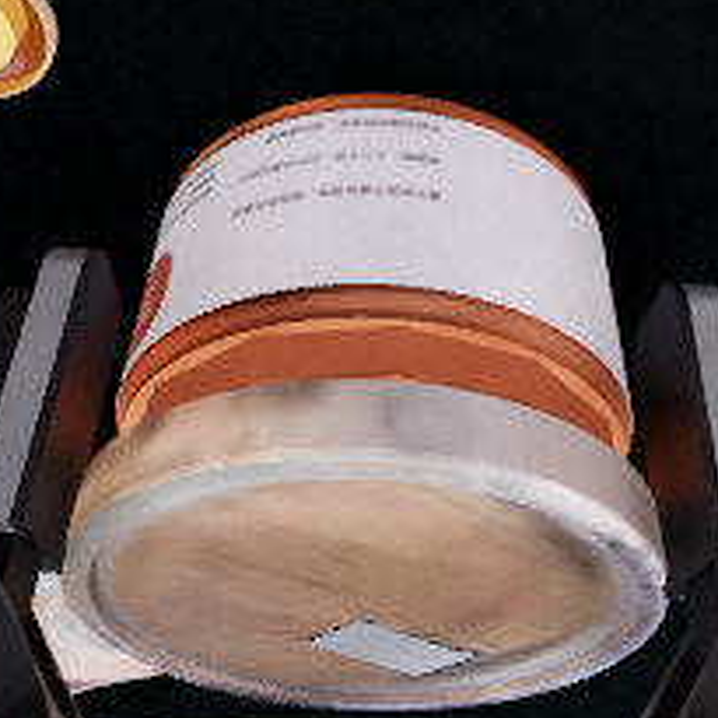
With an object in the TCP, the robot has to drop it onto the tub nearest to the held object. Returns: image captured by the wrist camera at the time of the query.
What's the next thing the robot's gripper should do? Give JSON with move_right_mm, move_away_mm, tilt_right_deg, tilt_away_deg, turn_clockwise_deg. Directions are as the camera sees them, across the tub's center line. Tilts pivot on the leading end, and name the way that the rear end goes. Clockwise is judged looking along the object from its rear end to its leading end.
{"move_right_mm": 0.5, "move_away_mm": 4.4, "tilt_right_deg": 0, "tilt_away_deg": 0, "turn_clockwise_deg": 0}

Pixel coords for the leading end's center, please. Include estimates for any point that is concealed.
(366, 539)

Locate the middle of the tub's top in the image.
(371, 509)

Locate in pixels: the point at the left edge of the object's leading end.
(80, 528)

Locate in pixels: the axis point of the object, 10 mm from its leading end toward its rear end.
(363, 607)

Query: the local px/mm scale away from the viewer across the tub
2.9

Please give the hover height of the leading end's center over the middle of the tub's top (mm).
6.9

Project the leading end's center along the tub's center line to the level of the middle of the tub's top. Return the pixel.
(368, 495)
